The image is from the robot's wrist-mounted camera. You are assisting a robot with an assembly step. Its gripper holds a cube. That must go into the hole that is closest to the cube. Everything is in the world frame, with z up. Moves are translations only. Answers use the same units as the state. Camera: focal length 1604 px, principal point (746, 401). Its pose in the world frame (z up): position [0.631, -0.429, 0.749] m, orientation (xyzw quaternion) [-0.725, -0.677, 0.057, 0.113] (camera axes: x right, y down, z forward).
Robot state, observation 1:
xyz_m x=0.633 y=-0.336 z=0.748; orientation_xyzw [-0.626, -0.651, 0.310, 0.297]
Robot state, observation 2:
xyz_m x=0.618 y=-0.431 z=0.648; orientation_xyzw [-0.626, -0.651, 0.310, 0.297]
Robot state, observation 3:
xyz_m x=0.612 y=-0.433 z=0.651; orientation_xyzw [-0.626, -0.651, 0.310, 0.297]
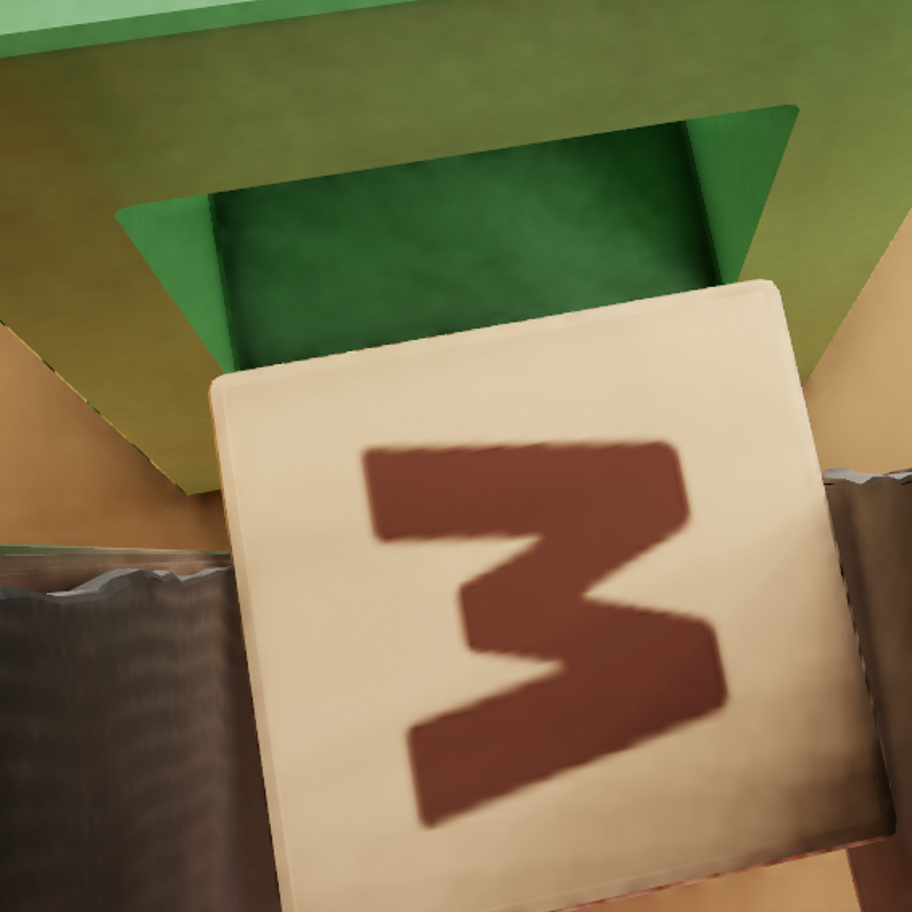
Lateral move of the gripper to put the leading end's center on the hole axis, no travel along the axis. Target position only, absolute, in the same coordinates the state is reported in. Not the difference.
x=0.612 y=-0.433 z=0.651
